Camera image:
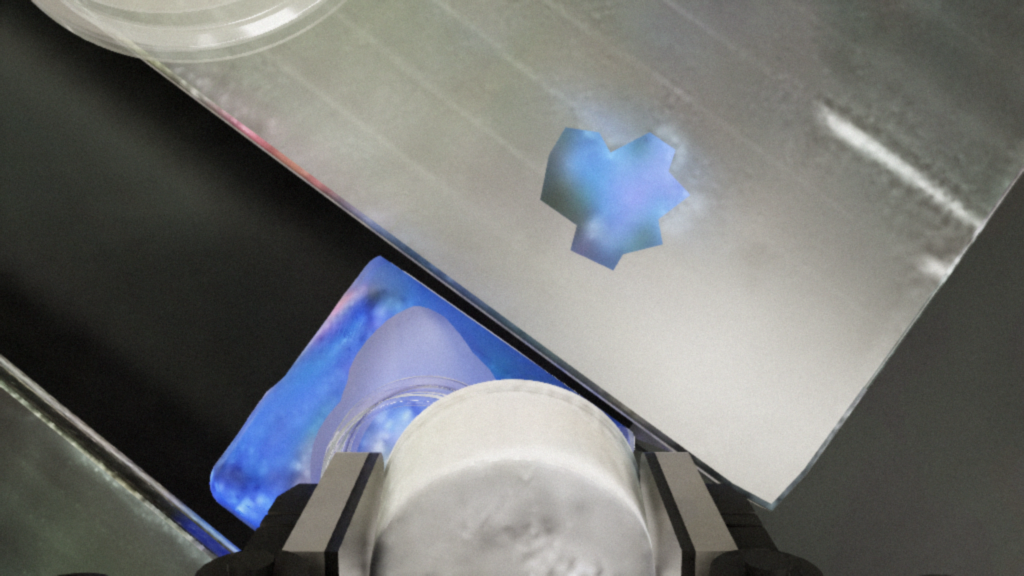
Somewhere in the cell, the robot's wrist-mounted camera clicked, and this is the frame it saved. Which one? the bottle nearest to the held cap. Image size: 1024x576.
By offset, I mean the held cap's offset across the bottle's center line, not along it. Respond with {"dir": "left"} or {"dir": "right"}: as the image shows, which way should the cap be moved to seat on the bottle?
{"dir": "left"}
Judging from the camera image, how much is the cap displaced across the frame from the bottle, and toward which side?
17.0 mm toward the right
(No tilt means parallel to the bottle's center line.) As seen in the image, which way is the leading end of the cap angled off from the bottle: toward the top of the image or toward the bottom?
top
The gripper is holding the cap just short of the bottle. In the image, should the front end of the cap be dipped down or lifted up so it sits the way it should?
down
